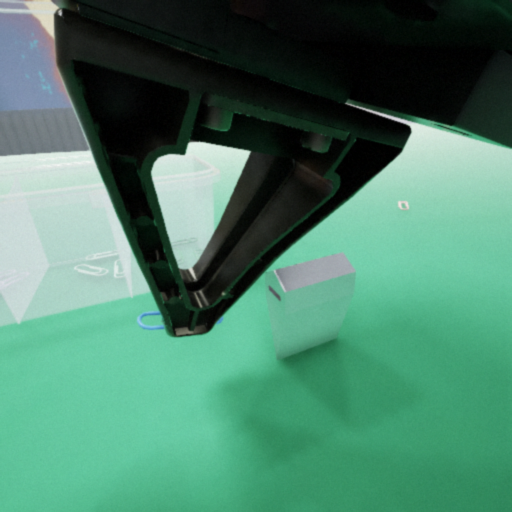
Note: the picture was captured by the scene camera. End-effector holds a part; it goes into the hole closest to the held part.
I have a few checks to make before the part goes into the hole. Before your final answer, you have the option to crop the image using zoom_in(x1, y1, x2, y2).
zoom_in(110, 230, 310, 430)
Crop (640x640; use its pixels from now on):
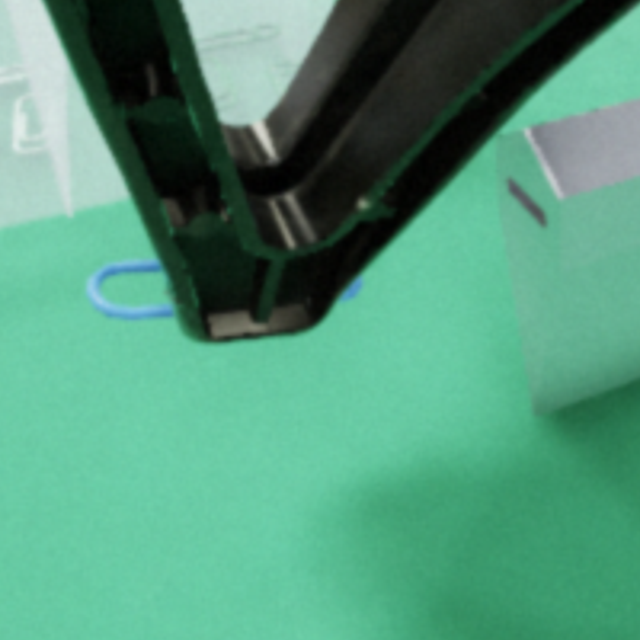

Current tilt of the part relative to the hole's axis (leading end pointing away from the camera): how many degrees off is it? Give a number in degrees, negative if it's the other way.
14

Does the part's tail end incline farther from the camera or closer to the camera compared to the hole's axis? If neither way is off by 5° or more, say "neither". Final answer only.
Closer

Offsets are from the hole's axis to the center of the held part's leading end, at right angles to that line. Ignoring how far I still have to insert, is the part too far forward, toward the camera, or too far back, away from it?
It's too far back.

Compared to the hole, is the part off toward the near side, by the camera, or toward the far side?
Toward the far side, 3.4 mm.

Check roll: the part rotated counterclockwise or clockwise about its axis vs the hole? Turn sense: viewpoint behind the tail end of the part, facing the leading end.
Clockwise
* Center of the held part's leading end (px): (361, 271)
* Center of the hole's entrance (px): (525, 201)
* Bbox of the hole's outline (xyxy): [507, 175, 546, 228]
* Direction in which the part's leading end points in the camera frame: [0.85, 0.05, 0.52]
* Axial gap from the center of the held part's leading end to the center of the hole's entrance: 19.5 mm
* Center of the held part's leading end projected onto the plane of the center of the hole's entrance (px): (521, 223)
